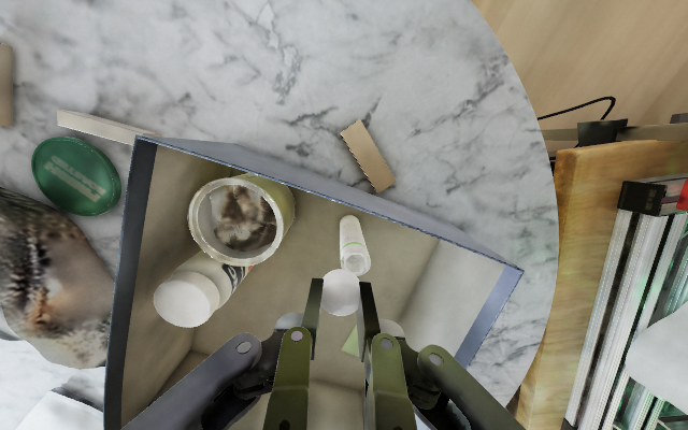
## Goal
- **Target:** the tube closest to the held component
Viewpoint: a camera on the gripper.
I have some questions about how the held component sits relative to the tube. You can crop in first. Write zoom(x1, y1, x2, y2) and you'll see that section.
zoom(290, 200, 400, 310)
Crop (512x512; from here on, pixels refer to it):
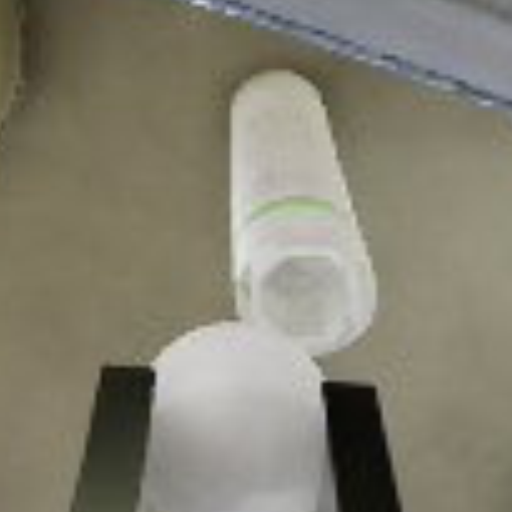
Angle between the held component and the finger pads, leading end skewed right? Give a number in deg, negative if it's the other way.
-1
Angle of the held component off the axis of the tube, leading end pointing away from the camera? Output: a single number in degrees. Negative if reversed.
1
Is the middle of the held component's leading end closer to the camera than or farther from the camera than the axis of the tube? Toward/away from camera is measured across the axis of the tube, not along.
Closer
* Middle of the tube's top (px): [306, 297]
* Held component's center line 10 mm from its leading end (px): [236, 447]
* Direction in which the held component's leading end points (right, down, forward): [-0.03, -0.27, 0.96]
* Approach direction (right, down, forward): [-0.02, -0.29, 0.96]
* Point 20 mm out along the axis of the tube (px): [315, 365]
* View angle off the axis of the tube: 30 deg
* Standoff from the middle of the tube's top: 32.2 mm
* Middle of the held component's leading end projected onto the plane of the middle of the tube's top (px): [234, 283]
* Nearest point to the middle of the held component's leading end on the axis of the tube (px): [323, 416]
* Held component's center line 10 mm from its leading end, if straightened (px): [235, 448]
